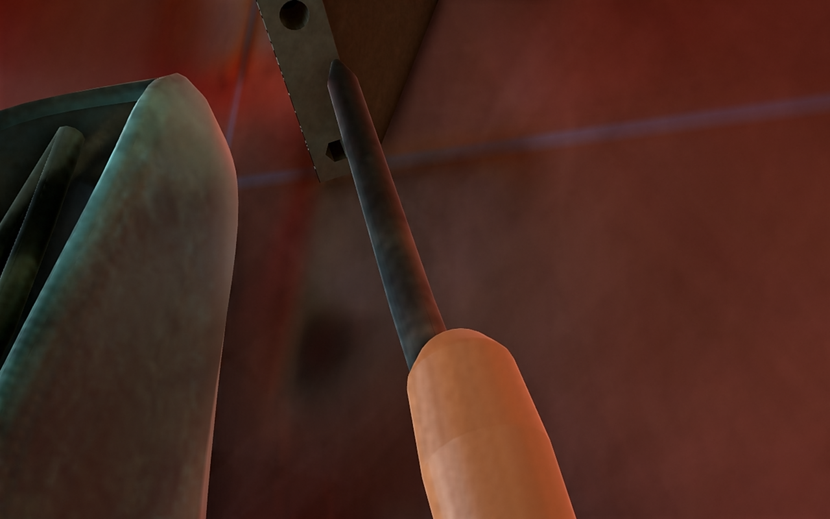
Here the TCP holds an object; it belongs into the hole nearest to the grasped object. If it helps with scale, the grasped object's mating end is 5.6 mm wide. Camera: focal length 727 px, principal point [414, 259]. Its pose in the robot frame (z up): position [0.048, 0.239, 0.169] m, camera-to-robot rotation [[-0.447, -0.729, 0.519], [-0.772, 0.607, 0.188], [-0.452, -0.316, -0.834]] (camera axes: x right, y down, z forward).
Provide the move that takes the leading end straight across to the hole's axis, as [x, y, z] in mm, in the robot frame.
[1.5, 2.4, 4.2]
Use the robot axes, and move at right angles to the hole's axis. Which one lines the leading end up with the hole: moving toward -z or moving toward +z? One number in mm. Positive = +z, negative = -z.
4.2
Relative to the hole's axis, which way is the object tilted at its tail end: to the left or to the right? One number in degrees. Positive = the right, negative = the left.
-4.8
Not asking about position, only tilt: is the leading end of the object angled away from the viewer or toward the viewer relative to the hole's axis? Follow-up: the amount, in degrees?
Toward, 4.0°
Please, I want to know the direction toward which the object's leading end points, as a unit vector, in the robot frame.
[0.95, -0.10, -0.30]
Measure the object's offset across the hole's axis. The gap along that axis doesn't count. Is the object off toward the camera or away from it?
away
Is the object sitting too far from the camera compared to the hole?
Yes
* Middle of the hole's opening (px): [294, 15]
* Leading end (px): [336, 63]
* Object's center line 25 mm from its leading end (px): [356, 133]
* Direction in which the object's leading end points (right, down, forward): [-0.21, -0.66, 0.73]
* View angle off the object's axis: 27.4°
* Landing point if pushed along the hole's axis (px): [316, 23]
